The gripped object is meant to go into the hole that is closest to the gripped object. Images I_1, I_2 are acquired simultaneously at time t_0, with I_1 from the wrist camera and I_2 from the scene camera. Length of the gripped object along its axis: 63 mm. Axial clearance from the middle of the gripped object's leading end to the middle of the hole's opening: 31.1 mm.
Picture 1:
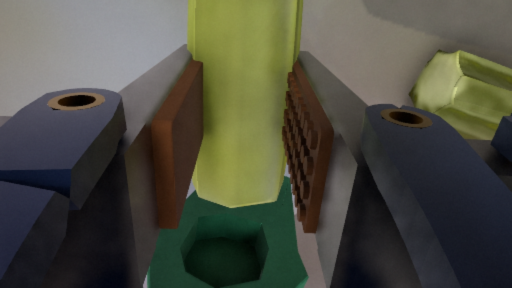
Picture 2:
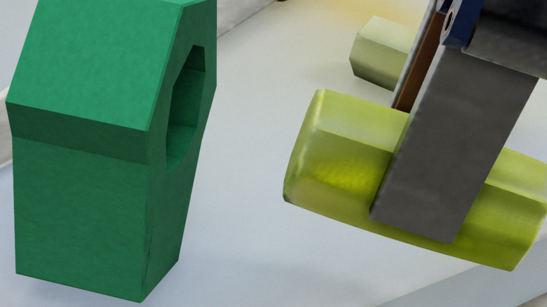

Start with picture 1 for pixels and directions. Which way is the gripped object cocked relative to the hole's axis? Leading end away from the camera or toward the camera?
toward
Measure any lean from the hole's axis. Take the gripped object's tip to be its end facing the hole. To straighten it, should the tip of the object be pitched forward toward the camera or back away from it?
The tip should be pitched back away from the camera.
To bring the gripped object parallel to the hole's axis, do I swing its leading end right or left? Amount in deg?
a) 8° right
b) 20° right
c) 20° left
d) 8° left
d
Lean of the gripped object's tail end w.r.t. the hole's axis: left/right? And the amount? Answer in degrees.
left, 8°
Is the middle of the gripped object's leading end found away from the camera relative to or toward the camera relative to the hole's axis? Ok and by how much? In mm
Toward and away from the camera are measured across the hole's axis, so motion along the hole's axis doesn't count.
away, 2.7 mm
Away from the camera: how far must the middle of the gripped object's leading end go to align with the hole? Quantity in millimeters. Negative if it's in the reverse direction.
-2.7
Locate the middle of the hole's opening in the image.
(226, 247)
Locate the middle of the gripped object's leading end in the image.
(238, 183)
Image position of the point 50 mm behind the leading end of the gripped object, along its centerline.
(248, 22)
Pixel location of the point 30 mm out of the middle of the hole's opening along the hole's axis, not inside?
(238, 192)
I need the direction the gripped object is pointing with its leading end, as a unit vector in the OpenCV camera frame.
[-0.07, 0.90, 0.42]
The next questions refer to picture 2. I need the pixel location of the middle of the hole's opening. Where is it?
(186, 105)
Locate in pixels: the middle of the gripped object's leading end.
(300, 138)
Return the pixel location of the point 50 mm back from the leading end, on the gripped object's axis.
(480, 201)
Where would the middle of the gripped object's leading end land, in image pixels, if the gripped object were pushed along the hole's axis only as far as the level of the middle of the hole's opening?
(186, 114)
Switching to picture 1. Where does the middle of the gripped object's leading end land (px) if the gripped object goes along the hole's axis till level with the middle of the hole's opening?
(226, 241)
